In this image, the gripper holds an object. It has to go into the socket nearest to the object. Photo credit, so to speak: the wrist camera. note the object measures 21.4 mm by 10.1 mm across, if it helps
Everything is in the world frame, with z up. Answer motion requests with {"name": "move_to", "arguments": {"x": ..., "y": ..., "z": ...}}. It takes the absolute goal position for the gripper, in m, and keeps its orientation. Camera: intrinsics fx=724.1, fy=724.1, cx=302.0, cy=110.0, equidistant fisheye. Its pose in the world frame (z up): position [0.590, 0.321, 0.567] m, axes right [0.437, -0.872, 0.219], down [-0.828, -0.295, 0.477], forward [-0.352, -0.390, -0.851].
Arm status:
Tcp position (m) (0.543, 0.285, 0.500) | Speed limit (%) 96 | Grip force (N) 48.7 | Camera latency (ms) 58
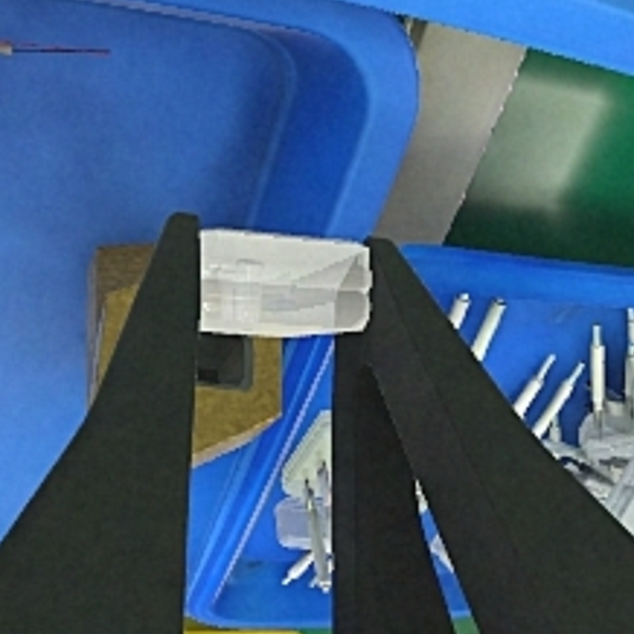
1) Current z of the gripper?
0.500
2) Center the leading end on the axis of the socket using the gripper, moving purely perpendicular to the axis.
{"name": "move_to", "arguments": {"x": 0.544, "y": 0.284, "z": 0.498}}
